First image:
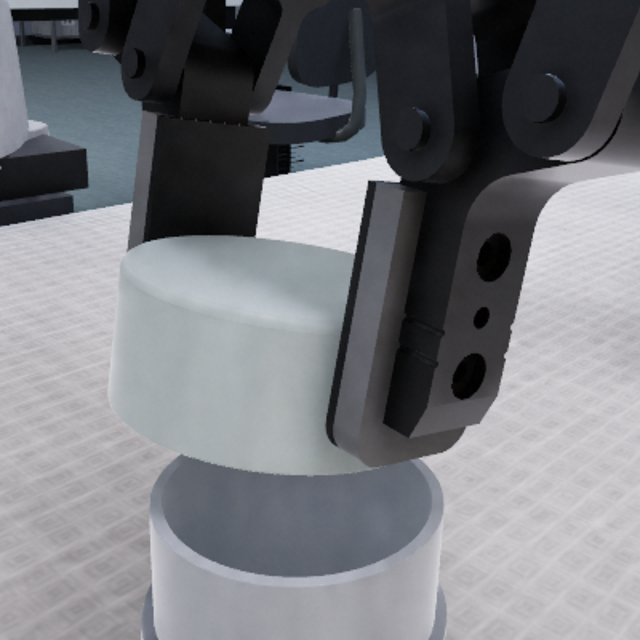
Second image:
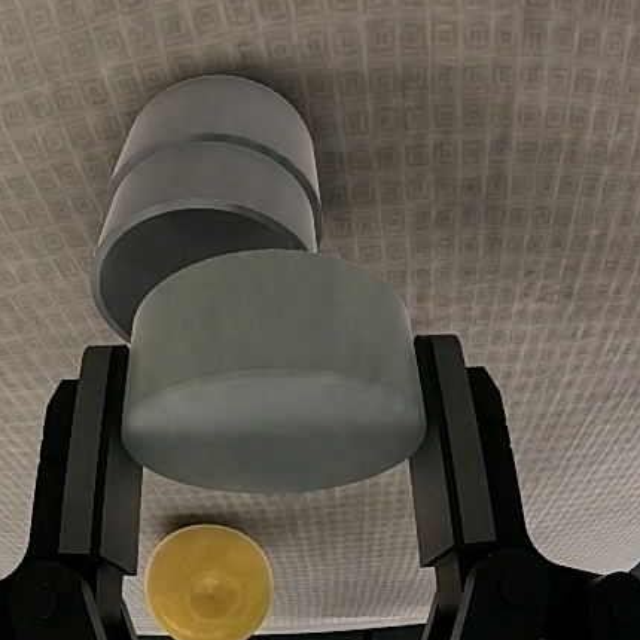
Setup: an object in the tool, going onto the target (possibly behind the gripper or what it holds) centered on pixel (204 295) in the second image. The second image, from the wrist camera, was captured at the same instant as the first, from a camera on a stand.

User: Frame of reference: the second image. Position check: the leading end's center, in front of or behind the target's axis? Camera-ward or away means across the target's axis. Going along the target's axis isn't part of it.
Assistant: behind
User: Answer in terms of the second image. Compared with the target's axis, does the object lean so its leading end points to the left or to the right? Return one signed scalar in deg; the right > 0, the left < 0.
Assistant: -1
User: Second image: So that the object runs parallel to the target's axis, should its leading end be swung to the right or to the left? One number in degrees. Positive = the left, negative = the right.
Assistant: -1
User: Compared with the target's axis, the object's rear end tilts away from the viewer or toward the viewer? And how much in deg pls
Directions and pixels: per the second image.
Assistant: away, 9°
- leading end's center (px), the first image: (271, 404)
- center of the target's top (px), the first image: (299, 491)
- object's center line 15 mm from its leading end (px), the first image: (284, 316)
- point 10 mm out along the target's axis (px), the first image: (300, 434)
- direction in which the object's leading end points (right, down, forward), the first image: [-0.16, 0.96, 0.24]
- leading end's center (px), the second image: (271, 340)
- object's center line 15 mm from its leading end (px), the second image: (273, 413)
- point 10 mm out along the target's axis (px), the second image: (200, 333)
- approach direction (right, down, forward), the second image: [-0.01, -0.79, 0.61]
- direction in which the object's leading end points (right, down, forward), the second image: [-0.02, -0.88, 0.48]
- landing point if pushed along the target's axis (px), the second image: (271, 307)
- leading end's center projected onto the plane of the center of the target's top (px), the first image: (271, 449)
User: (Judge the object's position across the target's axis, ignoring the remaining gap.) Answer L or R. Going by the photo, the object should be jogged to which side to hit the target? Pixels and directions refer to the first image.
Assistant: R
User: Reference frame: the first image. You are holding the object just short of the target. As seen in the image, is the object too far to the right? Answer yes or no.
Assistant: No
